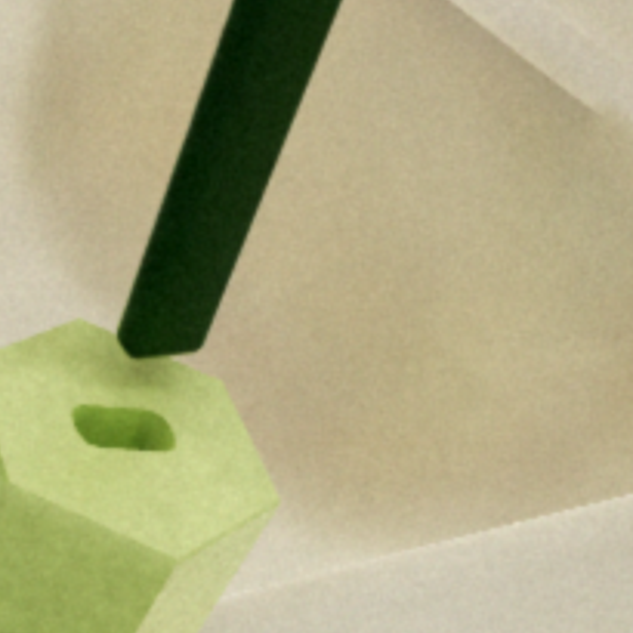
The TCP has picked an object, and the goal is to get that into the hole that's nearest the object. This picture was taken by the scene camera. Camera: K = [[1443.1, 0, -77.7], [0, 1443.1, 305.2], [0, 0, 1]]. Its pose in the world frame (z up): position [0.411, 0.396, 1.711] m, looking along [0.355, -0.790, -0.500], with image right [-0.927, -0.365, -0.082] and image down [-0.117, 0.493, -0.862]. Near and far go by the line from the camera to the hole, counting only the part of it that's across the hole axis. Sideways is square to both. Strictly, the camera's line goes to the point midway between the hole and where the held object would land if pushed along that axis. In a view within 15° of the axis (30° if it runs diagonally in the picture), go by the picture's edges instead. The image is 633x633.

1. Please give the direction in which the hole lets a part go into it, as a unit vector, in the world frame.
[0.38, 0.00, -0.92]
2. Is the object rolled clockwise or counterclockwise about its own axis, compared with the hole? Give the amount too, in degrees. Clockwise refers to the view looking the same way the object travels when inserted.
counterclockwise, 10.5°
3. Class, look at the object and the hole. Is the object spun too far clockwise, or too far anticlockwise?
anticlockwise
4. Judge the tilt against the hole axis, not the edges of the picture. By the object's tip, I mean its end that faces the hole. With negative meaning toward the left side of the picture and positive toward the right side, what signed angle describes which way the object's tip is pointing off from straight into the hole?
+5.4°
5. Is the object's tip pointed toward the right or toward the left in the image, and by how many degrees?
Toward the right, 5.4°
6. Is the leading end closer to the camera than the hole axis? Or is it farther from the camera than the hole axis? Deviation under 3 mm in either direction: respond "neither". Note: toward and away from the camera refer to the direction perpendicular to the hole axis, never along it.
farther
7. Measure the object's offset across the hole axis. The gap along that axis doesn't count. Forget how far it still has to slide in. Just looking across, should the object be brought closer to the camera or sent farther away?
closer
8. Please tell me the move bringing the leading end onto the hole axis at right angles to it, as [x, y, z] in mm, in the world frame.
[-0.4, 9.2, -0.2]
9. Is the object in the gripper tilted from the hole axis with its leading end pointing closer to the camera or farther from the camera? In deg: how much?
0.0°
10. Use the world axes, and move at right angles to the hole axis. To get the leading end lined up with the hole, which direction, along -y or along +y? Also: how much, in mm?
+y, 9.2 mm
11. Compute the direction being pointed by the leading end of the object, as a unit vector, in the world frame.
[0.30, 0.00, -0.96]
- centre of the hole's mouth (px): [124, 428]
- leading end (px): [156, 348]
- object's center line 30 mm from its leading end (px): [261, 71]
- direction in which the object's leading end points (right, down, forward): [-0.20, 0.79, 0.58]
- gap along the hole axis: 3.2 mm
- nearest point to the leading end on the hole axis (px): [137, 403]
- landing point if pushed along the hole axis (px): [144, 373]
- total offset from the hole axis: 9.2 mm
